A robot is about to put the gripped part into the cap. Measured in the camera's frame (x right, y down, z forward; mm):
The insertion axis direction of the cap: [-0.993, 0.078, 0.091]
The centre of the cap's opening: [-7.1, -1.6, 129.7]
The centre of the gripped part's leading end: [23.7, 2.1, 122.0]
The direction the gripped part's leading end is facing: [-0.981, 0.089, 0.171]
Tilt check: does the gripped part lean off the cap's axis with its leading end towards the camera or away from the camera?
Away
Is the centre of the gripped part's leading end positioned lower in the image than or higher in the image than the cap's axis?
Lower
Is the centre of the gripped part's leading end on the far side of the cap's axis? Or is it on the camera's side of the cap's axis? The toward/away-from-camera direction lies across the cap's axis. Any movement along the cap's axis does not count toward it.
Camera's side
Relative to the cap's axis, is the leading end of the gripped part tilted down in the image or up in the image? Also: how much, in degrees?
1 degree down
